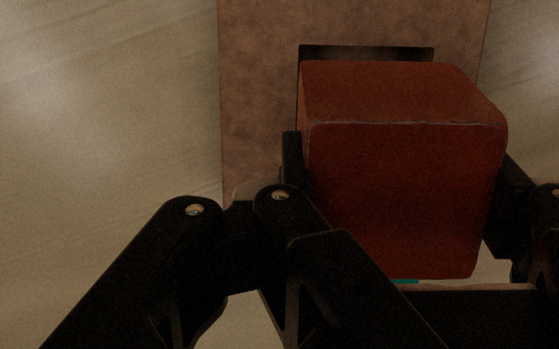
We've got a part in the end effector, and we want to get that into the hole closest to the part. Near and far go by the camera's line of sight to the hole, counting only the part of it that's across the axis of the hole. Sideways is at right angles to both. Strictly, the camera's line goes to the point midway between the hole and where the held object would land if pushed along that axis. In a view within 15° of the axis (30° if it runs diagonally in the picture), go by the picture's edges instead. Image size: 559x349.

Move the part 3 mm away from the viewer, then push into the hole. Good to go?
No. Tilt the part's back end 4° toward the viewer, pivoting on its leading end. Then make that move, and slide it straight in.

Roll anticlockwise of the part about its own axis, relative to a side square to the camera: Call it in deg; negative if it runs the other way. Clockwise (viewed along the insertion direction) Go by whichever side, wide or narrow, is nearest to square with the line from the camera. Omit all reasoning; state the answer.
-24
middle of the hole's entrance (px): [360, 110]
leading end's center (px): [369, 130]
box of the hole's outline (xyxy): [294, 44, 434, 169]
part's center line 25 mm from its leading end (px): [381, 164]
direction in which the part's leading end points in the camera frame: [-0.01, -0.49, 0.87]
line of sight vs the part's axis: 26°
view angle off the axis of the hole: 20°
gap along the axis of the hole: 29 mm
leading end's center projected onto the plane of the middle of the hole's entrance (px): [358, 103]
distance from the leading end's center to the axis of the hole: 3 mm
